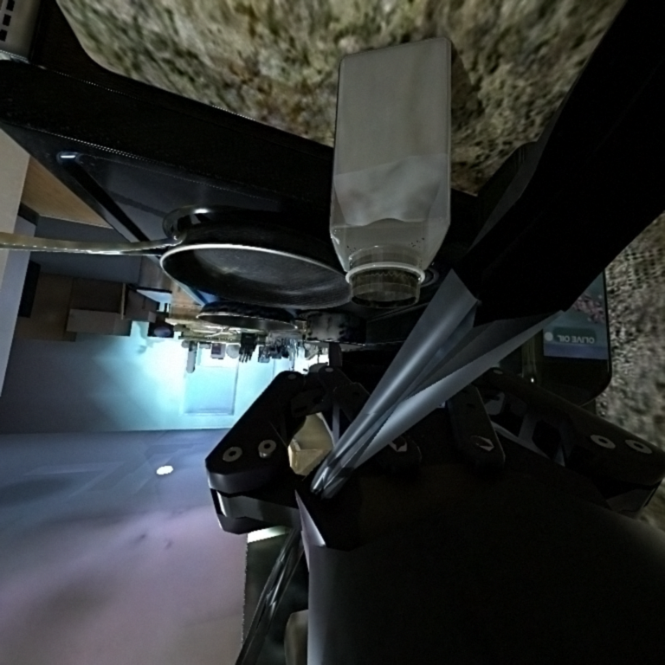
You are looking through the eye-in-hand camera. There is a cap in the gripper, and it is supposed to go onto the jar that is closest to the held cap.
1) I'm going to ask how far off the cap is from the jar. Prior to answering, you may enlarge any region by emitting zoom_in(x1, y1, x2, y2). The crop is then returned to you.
zoom_in(260, 190, 450, 380)
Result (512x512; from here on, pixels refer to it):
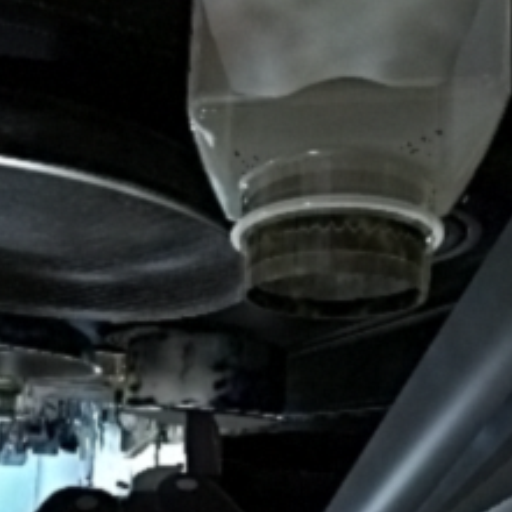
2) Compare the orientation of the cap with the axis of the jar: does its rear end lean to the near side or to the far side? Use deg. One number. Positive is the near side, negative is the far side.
-12
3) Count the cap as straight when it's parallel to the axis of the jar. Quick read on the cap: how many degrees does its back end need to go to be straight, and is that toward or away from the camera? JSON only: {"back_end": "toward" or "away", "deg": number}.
{"back_end": "toward", "deg": 12}
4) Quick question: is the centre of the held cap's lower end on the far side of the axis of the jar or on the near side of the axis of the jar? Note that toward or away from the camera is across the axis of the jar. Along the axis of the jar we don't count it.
Near side
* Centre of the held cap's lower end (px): [323, 448]
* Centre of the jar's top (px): [331, 298]
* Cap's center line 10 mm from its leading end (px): [322, 490]
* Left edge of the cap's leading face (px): [210, 444]
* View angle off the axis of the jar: 76°
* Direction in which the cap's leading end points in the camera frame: [0.00, -1.00, -0.09]
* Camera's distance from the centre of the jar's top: 17.5 cm
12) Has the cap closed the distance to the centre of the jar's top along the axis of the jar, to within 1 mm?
No
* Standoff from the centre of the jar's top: 41 mm
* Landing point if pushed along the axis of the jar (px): [329, 282]
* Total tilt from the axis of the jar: 12°
